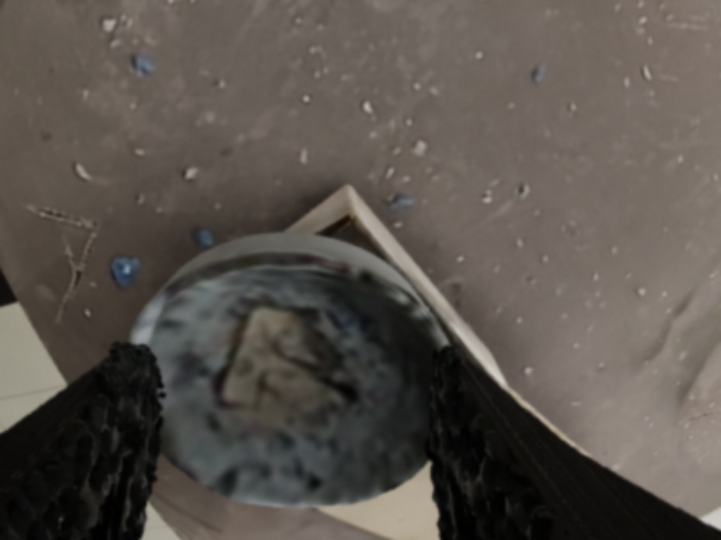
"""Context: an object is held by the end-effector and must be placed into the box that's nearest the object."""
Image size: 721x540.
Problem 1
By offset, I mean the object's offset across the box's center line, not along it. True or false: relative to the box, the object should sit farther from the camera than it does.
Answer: True
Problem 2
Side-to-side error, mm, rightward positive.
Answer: -7.6 mm
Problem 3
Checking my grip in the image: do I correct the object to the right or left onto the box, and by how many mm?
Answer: Right, 7.6 mm
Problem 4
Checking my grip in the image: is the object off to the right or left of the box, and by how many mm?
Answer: Left, 7.6 mm
